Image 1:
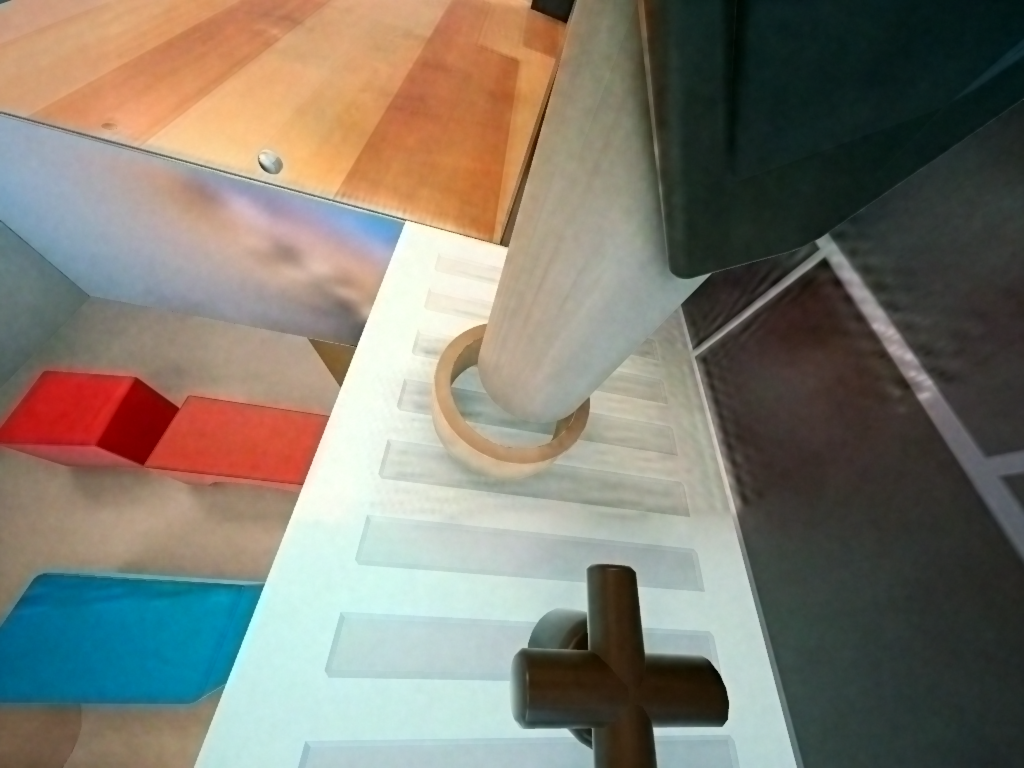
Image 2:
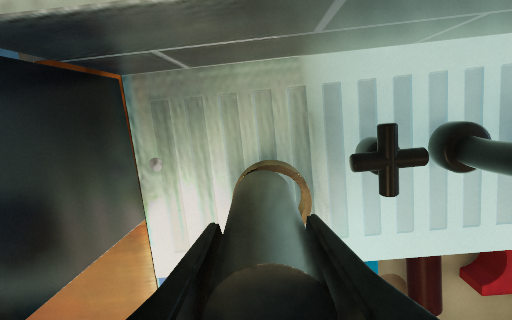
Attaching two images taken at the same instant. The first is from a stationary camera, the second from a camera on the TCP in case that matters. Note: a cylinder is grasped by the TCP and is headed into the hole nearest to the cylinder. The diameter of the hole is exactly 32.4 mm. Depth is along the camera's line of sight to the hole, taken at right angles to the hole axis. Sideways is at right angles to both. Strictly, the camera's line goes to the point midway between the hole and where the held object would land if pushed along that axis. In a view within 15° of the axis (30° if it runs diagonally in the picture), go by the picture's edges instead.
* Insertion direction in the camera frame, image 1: [-0.25, 0.48, 0.84]
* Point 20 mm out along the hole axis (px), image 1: [542, 337]
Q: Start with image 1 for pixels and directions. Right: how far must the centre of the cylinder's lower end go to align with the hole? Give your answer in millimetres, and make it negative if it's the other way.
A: -2.0
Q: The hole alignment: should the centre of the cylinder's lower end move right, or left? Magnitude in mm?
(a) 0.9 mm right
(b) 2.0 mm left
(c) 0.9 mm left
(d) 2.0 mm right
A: b
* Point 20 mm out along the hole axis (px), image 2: [273, 218]
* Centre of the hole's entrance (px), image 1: [516, 384]
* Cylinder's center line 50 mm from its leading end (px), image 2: [265, 244]
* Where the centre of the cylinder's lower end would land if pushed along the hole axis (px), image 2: [262, 197]
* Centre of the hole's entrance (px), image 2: [271, 204]
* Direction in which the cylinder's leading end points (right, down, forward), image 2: [0.01, -0.18, 0.98]
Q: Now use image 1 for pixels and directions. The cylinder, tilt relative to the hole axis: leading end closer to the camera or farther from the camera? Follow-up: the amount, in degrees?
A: Farther, 1°
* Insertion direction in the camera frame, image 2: [0.02, -0.17, 0.99]
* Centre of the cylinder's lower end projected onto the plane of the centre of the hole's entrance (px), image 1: [531, 373]
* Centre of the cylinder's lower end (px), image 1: [534, 370]
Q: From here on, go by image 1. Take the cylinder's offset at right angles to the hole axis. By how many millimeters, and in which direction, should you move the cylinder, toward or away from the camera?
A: 5.4 mm toward the camera
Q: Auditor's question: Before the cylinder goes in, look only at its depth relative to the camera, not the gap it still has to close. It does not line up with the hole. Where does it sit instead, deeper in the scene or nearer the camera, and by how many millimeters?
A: Deeper in the scene, 5.4 mm
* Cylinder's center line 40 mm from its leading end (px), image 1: [611, 236]
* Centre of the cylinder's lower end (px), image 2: [262, 198]
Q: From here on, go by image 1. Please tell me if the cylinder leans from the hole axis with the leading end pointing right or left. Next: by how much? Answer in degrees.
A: 0°
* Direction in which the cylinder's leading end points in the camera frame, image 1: [-0.24, 0.47, 0.85]
